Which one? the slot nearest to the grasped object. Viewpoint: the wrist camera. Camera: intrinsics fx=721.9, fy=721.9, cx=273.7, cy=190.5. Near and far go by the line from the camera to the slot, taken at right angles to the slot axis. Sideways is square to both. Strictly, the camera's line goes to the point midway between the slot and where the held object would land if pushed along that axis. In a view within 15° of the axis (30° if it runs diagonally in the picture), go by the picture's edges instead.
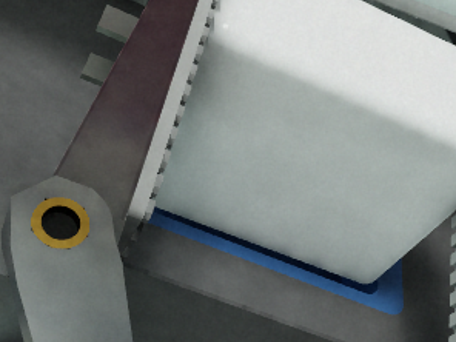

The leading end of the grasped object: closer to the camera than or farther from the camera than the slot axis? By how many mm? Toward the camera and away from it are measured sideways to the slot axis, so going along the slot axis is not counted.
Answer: closer, 2.8 mm
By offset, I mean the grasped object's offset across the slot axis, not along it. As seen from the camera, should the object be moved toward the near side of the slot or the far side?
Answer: far
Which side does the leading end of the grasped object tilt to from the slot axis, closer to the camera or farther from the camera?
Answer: farther
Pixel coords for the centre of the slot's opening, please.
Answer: x=263, y=203
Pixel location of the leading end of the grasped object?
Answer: x=260, y=201
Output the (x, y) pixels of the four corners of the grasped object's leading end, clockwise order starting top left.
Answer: x=153, y=114, x=372, y=203, x=367, y=290, x=125, y=200
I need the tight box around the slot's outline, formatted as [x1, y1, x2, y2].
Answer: [122, 110, 378, 298]
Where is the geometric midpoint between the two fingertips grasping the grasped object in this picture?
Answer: x=359, y=49
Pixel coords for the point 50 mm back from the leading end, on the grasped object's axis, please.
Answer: x=375, y=49
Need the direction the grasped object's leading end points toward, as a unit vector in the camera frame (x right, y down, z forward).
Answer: [-0.42, 0.54, 0.73]
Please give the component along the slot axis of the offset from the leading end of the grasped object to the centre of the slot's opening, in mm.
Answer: 2.3 mm
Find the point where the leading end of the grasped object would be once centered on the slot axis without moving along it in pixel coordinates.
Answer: x=267, y=197
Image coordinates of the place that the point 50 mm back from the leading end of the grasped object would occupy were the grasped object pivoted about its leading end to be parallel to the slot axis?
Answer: x=380, y=34
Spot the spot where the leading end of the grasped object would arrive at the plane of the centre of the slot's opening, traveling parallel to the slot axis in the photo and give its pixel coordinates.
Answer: x=255, y=208
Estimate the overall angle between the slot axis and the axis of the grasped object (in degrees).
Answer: 6°
